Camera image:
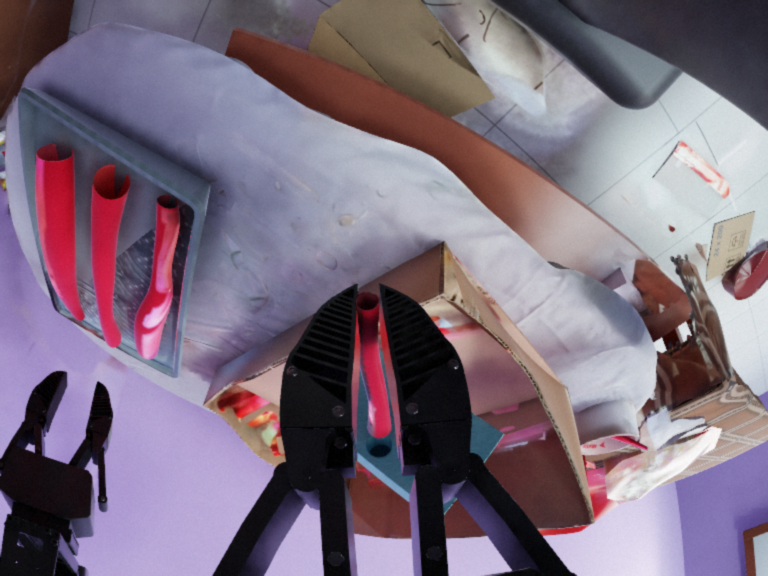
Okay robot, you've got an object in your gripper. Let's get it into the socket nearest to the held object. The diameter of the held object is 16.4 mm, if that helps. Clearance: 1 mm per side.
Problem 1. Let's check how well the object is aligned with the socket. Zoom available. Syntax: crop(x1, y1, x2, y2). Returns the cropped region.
crop(340, 380, 440, 480)
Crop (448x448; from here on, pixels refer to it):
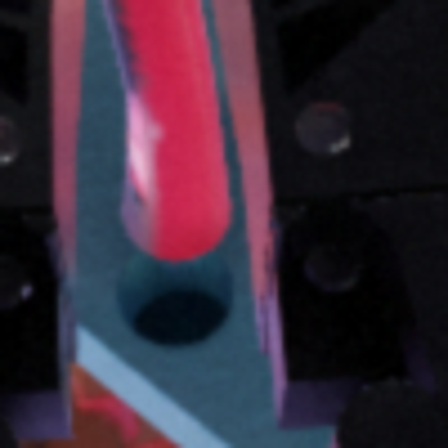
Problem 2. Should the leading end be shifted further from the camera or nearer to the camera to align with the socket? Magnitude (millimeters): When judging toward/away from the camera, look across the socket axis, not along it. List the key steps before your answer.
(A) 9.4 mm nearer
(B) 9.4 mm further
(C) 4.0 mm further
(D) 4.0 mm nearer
Leading end at [176, 211], socket at [175, 291]
Gap along the axis ≈ 10.7 mm
Pushed straight in, it lands at [179, 235]
Its miss has a component of 55.3 px further from the camera
Scale that way ≈ 5.89 px/mm
Offset = 55.3 / 5.89 = 9.4 mm
Answer: A
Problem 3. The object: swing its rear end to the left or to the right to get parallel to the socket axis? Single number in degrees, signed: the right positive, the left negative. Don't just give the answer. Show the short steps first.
Leading end at [176, 211]
50 mm back along its center line: [160, 73]
If it were straight, that would be at [157, 71]
The difference has a component of 2.7 px to the right
At about 7.94 px/mm, that's 2.7 / 7.94 = 0.3 mm
Its rear end leans asin(0.3 / 50) = 0° that way
Answer: 0
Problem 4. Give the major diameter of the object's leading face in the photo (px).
107 px
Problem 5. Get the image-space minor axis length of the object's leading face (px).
97 px
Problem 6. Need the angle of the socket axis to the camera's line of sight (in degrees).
18°
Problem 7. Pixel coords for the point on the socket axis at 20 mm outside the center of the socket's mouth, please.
[168, 249]
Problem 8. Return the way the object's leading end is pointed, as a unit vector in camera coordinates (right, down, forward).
[0.03, 0.67, 0.74]
